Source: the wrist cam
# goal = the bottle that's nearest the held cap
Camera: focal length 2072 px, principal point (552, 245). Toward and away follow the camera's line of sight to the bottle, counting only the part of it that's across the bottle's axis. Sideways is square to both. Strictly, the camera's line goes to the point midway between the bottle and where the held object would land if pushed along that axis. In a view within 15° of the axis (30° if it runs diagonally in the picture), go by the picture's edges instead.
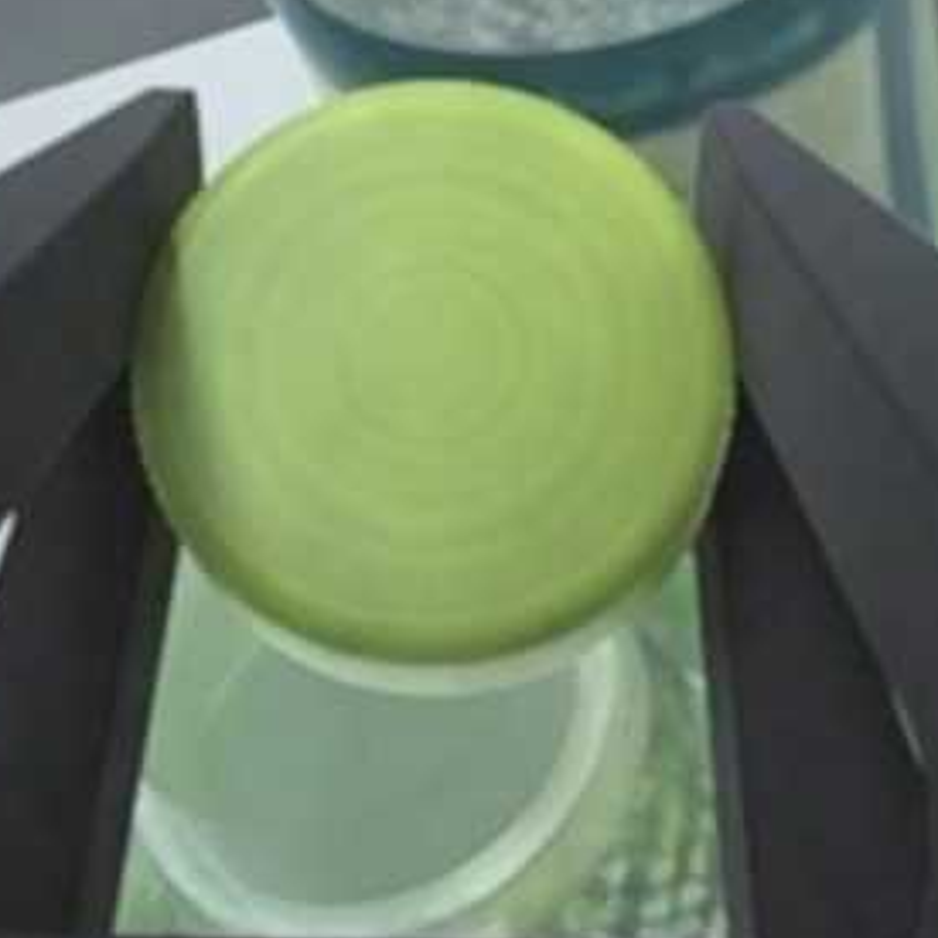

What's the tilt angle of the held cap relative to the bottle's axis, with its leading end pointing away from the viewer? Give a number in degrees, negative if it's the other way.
25
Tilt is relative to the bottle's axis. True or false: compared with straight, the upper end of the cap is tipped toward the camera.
True
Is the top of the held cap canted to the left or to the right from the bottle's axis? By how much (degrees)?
right, 1 degree
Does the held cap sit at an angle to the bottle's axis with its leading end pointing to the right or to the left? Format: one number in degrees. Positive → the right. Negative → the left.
-1
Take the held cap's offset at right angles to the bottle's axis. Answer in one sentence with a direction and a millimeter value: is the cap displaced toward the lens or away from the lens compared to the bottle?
It is displaced 2 mm away from the lens.
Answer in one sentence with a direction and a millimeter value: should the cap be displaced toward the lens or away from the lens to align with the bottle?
It should be displaced 2 mm toward the lens.
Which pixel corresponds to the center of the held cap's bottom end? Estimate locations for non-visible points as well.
(440, 409)
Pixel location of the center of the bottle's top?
(311, 605)
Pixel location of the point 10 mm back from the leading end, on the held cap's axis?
(434, 363)
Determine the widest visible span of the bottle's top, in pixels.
474 px
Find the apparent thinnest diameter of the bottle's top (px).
383 px
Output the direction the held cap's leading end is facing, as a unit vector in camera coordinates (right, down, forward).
[-0.02, 0.30, 0.95]
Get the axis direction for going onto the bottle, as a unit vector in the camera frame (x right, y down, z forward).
[0.20, 0.63, 0.75]
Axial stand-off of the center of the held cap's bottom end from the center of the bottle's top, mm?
8 mm
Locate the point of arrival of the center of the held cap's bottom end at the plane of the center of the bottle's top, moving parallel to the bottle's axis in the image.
(473, 487)
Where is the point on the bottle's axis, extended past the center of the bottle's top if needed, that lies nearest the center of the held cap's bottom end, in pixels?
(270, 532)
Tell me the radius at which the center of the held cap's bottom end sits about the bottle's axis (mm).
11 mm
